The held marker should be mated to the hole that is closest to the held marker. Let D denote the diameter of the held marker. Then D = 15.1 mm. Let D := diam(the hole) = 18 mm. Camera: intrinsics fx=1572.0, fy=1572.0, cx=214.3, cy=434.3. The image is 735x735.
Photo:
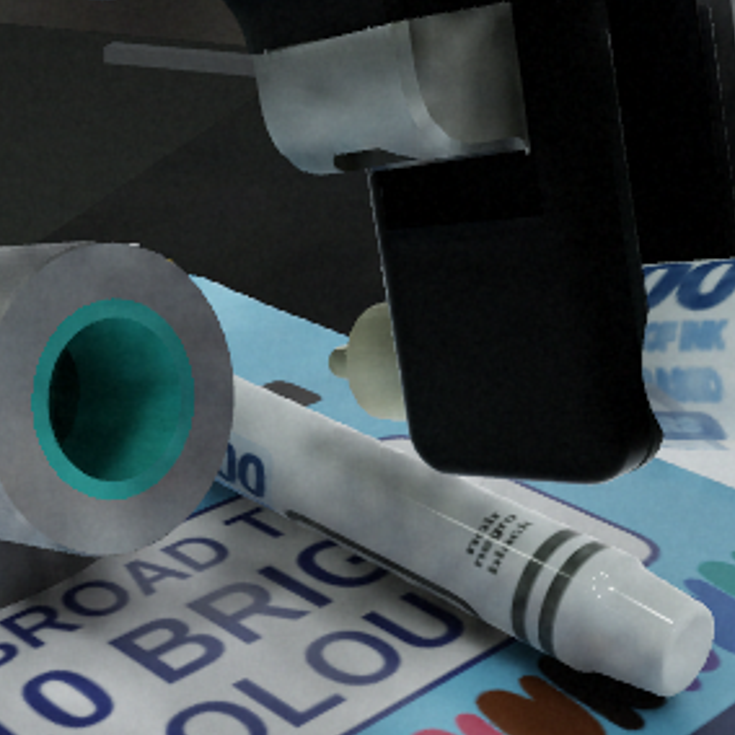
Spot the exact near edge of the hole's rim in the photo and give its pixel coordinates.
(48, 397)

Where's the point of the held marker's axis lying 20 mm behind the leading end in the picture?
(483, 359)

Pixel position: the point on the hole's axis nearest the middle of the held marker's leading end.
(263, 409)

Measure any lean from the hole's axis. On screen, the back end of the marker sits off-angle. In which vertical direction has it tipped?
Up

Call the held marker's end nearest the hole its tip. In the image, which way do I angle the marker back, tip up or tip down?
Tip up

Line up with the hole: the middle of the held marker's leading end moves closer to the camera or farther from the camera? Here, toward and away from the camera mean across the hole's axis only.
Closer

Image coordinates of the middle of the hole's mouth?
(116, 399)

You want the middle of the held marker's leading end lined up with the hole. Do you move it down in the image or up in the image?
Down

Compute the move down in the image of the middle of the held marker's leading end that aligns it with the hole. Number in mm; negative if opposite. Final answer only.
+4.9

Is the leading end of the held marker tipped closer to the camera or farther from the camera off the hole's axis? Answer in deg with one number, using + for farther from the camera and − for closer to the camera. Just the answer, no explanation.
+1

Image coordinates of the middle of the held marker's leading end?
(333, 362)

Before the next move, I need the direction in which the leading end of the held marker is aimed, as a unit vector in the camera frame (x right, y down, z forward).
[-0.63, -0.02, 0.78]

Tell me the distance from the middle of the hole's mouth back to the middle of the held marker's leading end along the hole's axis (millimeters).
24.2

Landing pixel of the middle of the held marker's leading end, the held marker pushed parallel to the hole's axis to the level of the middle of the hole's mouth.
(183, 358)

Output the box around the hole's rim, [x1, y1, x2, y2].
[48, 317, 180, 481]

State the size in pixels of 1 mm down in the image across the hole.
9.1

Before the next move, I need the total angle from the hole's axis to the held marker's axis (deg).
2

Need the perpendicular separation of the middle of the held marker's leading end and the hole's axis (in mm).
10.4
